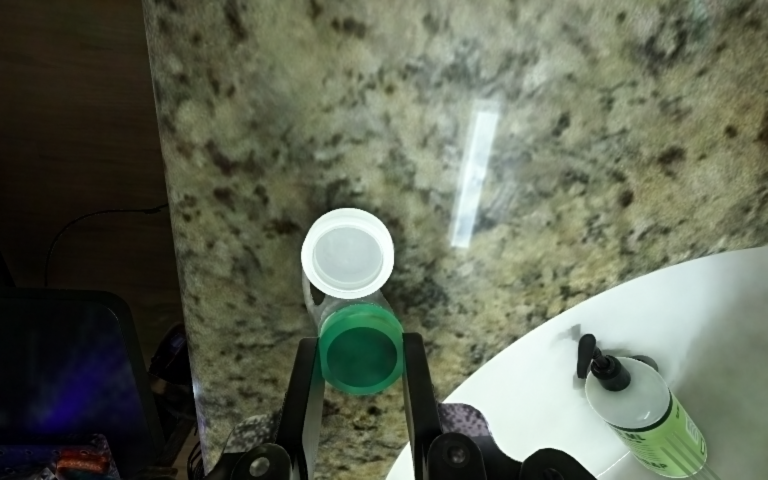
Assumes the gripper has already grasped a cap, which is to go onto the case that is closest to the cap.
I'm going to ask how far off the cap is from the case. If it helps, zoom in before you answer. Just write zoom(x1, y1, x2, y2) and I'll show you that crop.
zoom(260, 250, 430, 420)
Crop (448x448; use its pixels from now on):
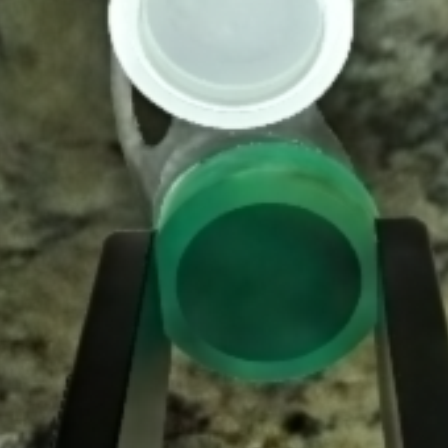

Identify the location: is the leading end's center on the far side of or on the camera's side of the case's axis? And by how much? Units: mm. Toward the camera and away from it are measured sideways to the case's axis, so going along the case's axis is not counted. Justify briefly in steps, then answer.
Leading end at (269, 243), case at (246, 224)
Gap along the axis ≈ 5.9 mm
Pushed straight on, it lands at (270, 215)
Its miss has a component of 9.6 px towards the camera
Scale that way ≈ 5.67 px/mm
Offset = 9.6 / 5.67 = 1.7 mm
Final answer: camera's side, 1.7 mm

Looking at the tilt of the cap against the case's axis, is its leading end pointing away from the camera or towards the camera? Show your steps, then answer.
Leading end at (269, 243)
10 mm back along its center line: (269, 289)
If it were straight, that would be at (268, 297)
The difference has a component of 7.2 px towards the camera
At about 6.19 px/mm, that's 7.2 / 6.19 = 1.2 mm
Its back end leans asin(1.2 / 10) = 7° that way, so its leading end points away from the camera
Final answer: away

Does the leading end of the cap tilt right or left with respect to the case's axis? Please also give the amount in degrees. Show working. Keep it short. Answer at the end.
Leading end at (269, 243)
10 mm back along its center line: (269, 289)
If it were straight, that would be at (268, 297)
The difference has a component of 0.8 px right
At about 7.97 px/mm, that's 0.8 / 7.97 = 0.1 mm
Its back end leans asin(0.1 / 10) = 1° that way, so its leading end points left
Final answer: left, 1°

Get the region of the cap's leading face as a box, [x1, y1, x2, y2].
[156, 141, 382, 337]

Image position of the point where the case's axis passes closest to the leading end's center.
(244, 252)
